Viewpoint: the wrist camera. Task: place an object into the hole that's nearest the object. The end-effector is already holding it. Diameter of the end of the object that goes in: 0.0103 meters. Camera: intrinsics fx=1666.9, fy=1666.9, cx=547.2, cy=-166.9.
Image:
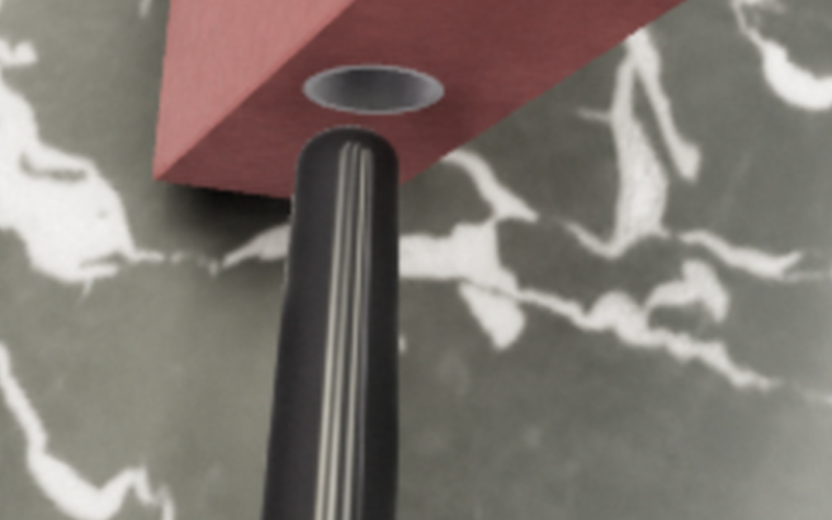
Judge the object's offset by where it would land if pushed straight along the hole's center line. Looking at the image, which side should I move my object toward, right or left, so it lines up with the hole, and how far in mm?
Right, 2 mm
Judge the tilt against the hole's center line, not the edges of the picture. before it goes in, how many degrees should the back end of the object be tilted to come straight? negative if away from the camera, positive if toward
-7°
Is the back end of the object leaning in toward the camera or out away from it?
toward
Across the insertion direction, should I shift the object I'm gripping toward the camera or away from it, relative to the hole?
I should shift it away from the camera.
